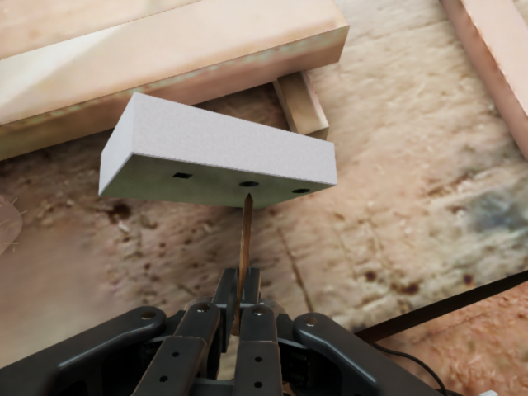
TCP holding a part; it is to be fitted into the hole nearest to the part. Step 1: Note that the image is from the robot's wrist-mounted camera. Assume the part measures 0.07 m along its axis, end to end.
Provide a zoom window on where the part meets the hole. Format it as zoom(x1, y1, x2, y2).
zoom(190, 170, 290, 270)
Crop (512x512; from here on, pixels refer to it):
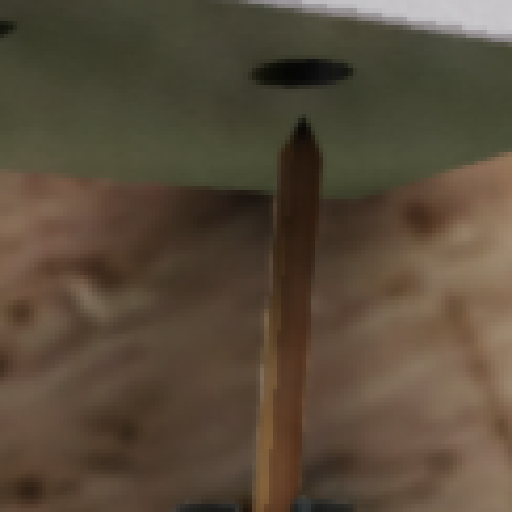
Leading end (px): (303, 114)
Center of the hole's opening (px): (300, 73)
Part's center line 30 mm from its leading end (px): (282, 415)
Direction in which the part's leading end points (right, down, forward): [0.07, -0.99, 0.09]
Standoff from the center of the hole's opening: 2.7 mm
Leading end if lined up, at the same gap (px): (301, 100)
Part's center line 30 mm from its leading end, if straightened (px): (313, 416)
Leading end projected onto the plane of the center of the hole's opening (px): (303, 88)
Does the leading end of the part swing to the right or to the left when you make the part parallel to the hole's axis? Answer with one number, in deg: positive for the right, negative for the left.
-6
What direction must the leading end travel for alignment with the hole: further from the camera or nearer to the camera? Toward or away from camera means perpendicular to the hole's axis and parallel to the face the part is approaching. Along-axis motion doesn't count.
Nearer
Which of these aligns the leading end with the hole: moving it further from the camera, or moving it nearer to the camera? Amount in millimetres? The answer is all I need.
Nearer, 5.8 mm
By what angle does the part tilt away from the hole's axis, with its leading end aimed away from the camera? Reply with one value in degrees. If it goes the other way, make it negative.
-7
